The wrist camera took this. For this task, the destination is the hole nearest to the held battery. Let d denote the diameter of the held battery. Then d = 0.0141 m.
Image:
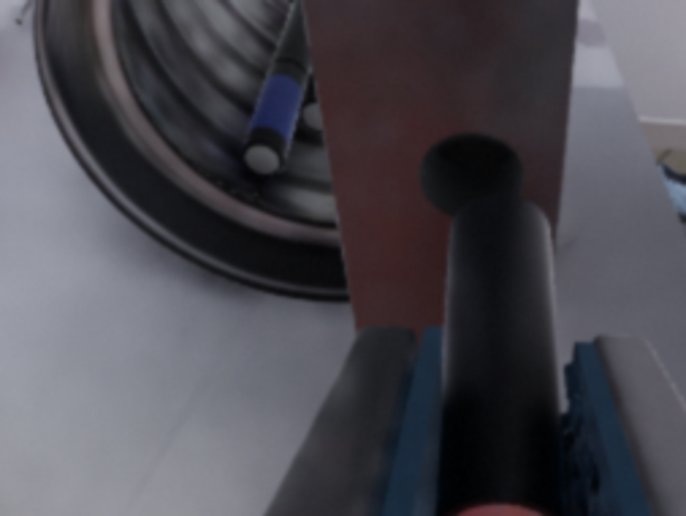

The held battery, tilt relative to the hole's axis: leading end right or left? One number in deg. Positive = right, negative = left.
-1
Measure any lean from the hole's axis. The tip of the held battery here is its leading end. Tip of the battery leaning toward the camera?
No
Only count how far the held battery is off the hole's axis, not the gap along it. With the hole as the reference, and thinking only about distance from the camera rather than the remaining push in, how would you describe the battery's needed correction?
Further from the camera
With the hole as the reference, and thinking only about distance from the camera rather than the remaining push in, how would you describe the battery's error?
Closer to the camera than the target
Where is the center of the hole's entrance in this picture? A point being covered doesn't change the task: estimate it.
(471, 178)
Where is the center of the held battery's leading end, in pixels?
(500, 225)
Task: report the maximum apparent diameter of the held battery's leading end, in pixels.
94 px
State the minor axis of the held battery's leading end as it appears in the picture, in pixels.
75 px
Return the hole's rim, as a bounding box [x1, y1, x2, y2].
[419, 133, 525, 220]
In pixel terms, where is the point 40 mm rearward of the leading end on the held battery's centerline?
(499, 452)
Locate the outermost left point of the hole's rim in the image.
(418, 176)
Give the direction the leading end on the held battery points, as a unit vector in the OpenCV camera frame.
[0.00, -0.76, 0.65]
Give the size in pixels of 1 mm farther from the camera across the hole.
5.3
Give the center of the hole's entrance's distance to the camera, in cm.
13.7 cm
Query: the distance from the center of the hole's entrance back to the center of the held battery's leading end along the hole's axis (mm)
13.8 mm
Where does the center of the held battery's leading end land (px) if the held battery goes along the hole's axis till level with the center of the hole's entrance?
(501, 166)
